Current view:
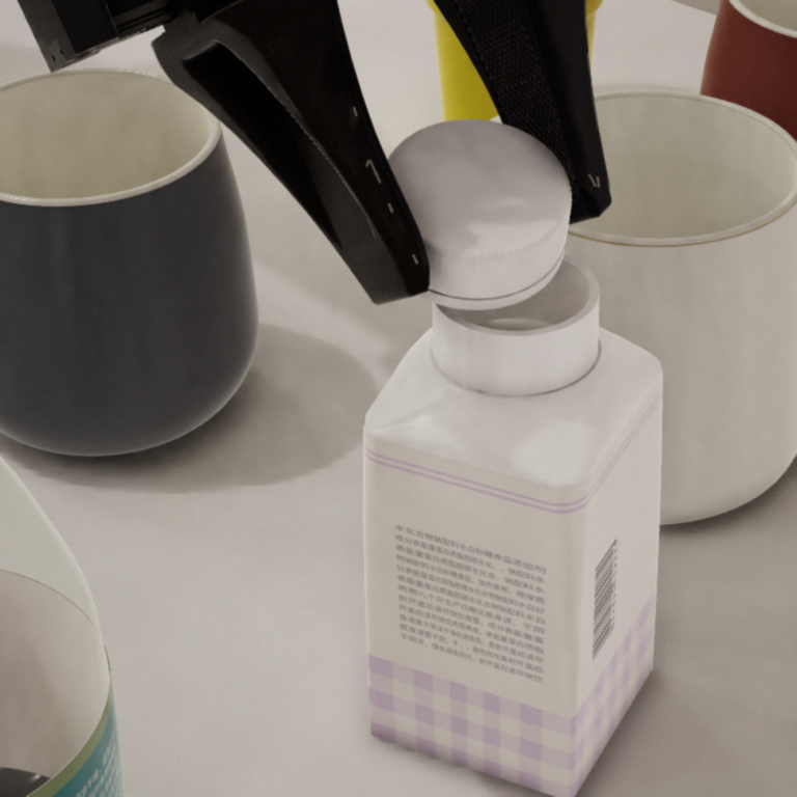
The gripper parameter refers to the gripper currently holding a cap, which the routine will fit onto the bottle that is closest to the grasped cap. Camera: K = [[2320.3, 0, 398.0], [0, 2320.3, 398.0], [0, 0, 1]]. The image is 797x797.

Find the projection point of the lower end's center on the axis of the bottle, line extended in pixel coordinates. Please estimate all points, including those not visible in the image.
(515, 254)
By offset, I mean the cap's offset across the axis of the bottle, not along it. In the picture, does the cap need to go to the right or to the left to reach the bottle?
It needs to go to the right.
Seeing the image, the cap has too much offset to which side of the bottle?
The left
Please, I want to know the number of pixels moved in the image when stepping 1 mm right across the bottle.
4.6
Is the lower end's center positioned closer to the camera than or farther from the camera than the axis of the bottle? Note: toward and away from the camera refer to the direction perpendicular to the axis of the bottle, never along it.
Farther
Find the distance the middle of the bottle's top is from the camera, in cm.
51.1 cm
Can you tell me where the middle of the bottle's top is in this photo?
(515, 289)
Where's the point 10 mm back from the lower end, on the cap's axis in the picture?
(473, 206)
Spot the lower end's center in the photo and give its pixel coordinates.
(469, 237)
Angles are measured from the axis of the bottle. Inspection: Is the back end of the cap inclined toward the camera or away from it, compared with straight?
The back end is inclined 17° toward the camera.
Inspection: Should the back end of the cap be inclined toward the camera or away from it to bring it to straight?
The back end should be inclined 17° away from the camera.
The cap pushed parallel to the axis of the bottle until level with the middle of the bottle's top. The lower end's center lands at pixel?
(470, 271)
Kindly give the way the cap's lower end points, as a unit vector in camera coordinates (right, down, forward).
[-0.06, 0.61, 0.79]
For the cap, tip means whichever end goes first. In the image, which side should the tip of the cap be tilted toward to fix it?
Right
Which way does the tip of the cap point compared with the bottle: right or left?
Left
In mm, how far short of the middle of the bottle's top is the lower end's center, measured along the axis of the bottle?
8.9 mm
